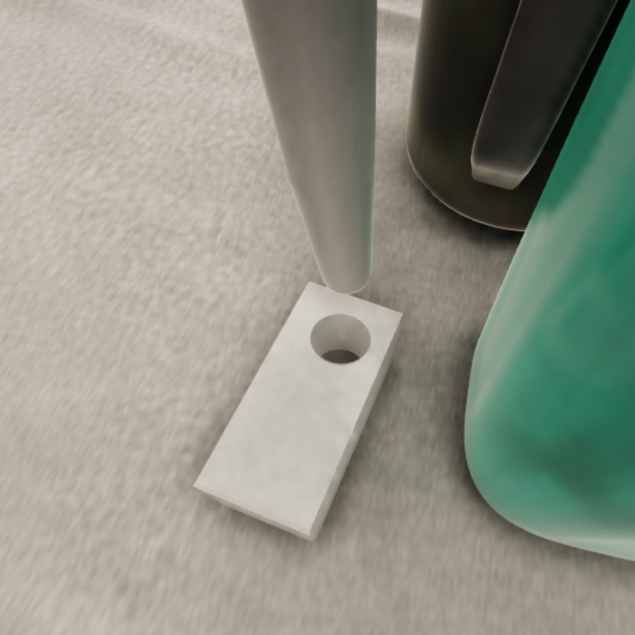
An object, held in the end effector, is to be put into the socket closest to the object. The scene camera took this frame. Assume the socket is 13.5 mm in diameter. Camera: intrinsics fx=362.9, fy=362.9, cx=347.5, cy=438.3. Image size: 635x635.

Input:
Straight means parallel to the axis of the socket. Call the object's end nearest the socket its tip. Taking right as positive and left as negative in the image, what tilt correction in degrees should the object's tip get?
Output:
-6°

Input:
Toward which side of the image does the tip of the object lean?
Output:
Right

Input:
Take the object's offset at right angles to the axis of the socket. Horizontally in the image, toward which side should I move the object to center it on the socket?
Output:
The left.

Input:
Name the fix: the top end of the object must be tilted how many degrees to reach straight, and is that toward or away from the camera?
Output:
6 degrees away from the camera

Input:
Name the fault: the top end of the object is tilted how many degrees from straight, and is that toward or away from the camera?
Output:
6 degrees toward the camera

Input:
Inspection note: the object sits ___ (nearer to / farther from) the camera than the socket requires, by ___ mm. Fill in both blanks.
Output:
Farther from, 3.1 mm
